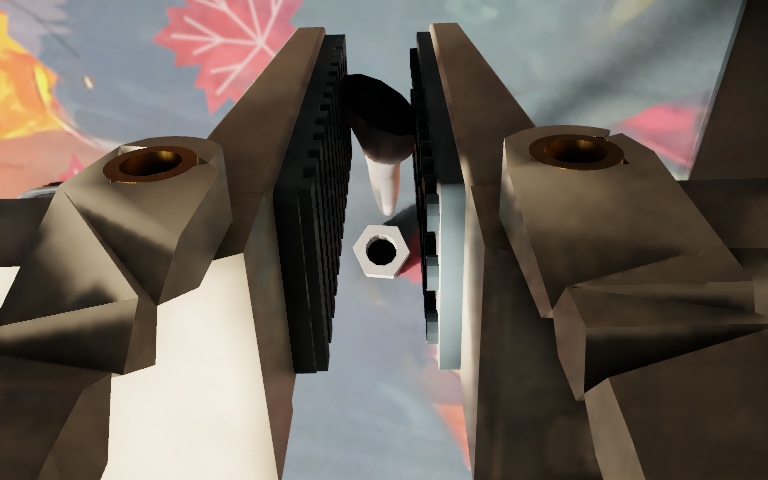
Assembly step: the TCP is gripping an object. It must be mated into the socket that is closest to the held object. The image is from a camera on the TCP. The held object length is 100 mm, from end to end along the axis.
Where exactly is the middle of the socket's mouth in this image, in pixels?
[381, 249]

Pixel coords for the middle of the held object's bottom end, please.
[387, 209]

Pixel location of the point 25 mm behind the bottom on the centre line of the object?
[386, 195]

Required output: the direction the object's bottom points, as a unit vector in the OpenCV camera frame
[0.02, 0.09, 1.00]

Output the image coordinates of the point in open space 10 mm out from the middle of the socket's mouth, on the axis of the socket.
[380, 247]

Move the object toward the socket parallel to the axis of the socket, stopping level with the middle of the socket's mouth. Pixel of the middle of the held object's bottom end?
[387, 217]

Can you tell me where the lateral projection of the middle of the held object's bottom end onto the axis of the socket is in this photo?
[380, 244]

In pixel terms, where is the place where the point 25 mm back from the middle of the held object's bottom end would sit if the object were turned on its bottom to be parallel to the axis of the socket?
[387, 194]

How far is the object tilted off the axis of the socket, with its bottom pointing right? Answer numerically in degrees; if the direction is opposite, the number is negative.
0

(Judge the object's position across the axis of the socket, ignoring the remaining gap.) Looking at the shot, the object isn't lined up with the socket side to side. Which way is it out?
Right

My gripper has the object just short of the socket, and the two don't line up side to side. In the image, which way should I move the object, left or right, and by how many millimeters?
Left, 1.9 mm

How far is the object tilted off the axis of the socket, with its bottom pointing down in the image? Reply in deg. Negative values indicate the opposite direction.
0

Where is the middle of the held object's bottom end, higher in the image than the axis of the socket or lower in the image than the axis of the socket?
higher
